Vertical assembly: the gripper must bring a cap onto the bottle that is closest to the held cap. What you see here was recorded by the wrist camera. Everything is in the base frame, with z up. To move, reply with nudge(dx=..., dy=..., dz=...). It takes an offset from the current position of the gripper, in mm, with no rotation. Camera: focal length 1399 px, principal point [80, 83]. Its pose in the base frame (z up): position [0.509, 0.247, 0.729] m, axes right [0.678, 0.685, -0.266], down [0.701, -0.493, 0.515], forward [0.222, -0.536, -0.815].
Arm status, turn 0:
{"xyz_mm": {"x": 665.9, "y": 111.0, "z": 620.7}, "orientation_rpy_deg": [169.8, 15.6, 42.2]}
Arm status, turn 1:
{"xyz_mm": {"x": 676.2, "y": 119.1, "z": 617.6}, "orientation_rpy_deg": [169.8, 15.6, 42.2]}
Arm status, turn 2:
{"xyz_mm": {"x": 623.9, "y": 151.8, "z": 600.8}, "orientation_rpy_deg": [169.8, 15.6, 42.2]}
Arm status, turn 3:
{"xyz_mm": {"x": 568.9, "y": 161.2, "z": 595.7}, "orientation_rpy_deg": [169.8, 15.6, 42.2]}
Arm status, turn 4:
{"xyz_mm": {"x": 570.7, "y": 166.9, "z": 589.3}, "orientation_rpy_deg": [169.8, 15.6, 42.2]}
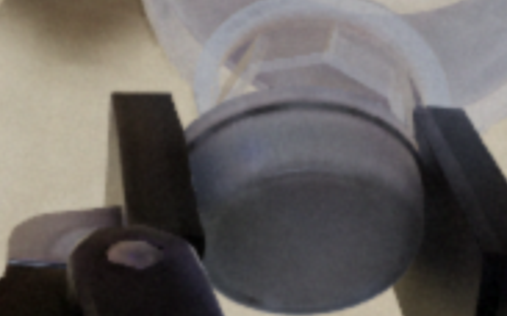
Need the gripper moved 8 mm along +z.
nudge(dx=0.0, dy=0.0, dz=8.0)
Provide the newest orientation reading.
[169.8, 15.6, 42.2]
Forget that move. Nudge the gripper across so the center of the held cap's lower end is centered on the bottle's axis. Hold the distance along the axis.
nudge(dx=-0.6, dy=3.1, dz=0.0)
